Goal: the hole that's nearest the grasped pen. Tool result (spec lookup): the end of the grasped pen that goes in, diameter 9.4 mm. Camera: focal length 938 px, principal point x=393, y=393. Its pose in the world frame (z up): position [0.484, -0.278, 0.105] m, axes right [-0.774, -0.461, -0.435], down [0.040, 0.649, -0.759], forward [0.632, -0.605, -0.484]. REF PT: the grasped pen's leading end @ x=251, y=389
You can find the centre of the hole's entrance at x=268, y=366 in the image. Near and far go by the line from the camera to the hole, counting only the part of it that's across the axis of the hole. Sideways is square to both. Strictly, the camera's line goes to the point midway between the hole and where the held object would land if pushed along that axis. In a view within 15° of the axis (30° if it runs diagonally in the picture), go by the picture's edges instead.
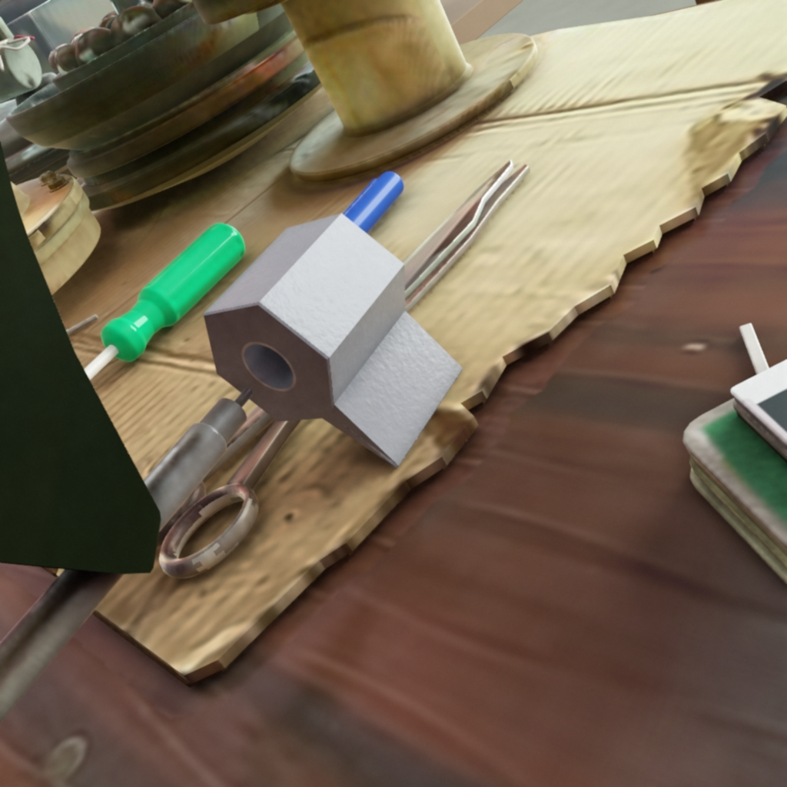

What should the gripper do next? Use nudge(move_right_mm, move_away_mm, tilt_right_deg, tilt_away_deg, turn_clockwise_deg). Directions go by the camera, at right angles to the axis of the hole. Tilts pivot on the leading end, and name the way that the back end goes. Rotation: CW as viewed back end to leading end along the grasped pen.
nudge(-0.2, -4.8, 0, 0, 0)
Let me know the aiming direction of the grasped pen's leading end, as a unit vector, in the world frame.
[0.01, -1.00, 0.00]
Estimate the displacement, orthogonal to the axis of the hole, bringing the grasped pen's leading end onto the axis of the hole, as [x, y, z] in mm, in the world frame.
[-4.1, 0.0, 2.5]
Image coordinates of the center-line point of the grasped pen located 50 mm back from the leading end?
x=112, y=551
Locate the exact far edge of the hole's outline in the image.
x=258, y=378
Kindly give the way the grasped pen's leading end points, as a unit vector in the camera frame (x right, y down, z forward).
[0.46, -0.65, 0.61]
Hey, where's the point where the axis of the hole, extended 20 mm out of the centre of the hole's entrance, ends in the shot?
x=218, y=425
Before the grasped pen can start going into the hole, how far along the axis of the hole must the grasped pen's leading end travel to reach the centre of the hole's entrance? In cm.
0.46 cm
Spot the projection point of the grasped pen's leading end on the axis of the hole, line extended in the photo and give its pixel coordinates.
x=257, y=379
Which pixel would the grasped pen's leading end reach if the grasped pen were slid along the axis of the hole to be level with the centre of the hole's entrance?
x=261, y=376
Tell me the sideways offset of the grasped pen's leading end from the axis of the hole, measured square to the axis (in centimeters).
0.48 cm
